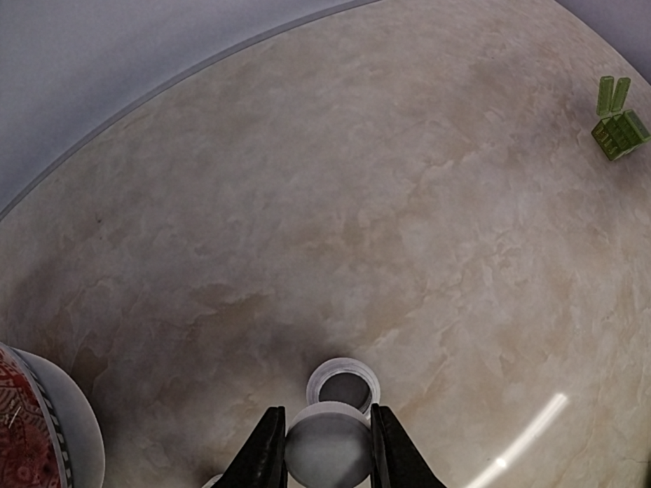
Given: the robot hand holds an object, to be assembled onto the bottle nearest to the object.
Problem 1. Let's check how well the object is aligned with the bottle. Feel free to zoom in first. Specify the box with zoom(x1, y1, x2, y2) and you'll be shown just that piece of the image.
zoom(240, 288, 440, 488)
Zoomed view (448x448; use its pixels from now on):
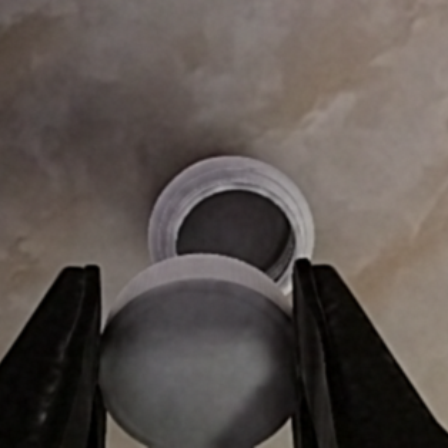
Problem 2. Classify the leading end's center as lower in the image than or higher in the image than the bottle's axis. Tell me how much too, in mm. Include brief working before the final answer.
Leading end at (201, 341), bottle at (236, 247)
Gap along the axis ≈ 24.8 mm
Pushed straight on, it lands at (200, 309)
Its miss has a component of 61.8 px down in the image
Scale that way ≈ 5.23 px/mm
Offset = 61.8 / 5.23 = 11.8 mm
Answer: lower, 11.8 mm
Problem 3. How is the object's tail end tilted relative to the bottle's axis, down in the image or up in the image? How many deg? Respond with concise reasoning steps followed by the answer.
Leading end at (201, 341)
10 mm back along its center line: (201, 367)
If it were straight, that would be at (201, 359)
The difference has a component of 8.4 px down in the image
At about 6.66 px/mm, that's 8.4 / 6.66 = 1.3 mm
Its tail end leans asin(1.3 / 10) = 7° that way, so its leading end points up in the image
Answer: down, 7°
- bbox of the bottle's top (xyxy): [168, 182, 302, 310]
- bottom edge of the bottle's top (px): (236, 311)
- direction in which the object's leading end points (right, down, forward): [0.02, 0.22, 0.98]
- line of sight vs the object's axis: 22°
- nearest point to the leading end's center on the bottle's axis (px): (244, 266)
